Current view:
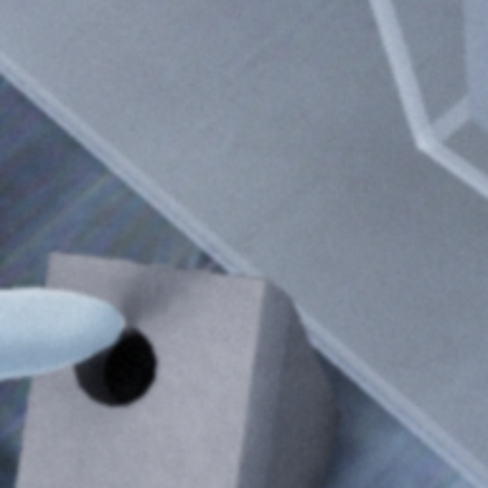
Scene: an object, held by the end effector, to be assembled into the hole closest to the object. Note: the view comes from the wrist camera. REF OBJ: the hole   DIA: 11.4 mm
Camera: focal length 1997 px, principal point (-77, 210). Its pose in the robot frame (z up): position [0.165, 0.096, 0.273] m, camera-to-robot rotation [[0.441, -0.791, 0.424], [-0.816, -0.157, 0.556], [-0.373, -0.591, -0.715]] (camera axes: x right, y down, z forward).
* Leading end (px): (116, 322)
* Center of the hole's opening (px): (115, 364)
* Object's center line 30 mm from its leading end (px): (32, 330)
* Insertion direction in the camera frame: [0.28, 0.13, 0.95]
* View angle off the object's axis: 20°
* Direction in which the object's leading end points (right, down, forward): [0.43, 0.02, 0.90]
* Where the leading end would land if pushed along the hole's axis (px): (117, 323)

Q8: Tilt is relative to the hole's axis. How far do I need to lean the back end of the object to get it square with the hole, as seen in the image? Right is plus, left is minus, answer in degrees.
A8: 9°

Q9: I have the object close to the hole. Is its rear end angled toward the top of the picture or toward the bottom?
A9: Bottom

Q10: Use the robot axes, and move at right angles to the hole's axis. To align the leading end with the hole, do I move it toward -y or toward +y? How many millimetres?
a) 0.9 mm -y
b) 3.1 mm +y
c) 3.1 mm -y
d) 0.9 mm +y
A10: a

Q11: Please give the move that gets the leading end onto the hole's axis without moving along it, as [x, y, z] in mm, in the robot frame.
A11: [-4.8, -0.9, -2.7]

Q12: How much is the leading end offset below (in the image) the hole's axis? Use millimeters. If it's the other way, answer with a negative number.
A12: -5.6

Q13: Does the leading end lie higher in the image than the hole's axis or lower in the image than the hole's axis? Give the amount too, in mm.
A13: Higher, 5.6 mm

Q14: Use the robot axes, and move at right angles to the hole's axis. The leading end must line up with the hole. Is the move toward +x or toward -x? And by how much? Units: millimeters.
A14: -x, 4.8 mm

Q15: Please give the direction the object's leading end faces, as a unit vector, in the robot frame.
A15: [0.56, 0.15, -0.82]

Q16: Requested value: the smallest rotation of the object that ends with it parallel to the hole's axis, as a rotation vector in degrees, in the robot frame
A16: [6, 7, 5]
